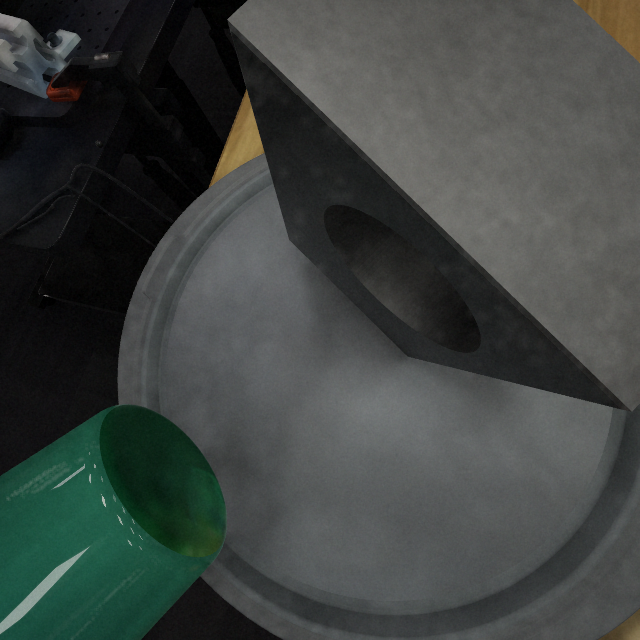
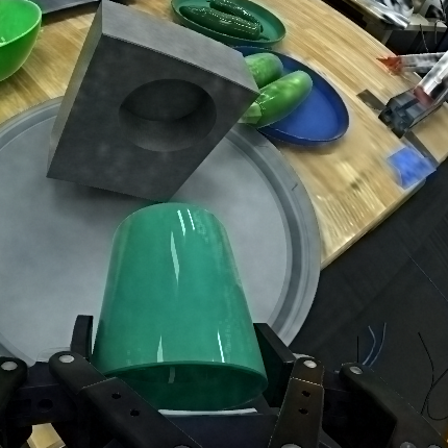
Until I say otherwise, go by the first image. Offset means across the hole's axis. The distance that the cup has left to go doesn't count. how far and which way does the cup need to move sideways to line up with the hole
8.1 mm right
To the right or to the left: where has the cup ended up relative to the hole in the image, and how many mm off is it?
To the left, 8.1 mm
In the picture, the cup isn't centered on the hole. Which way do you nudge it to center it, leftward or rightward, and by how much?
Rightward, 8.1 mm
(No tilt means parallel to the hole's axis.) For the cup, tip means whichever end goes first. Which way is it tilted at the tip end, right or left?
right
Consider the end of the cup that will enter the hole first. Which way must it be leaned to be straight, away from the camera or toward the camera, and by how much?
Toward the camera, 6°
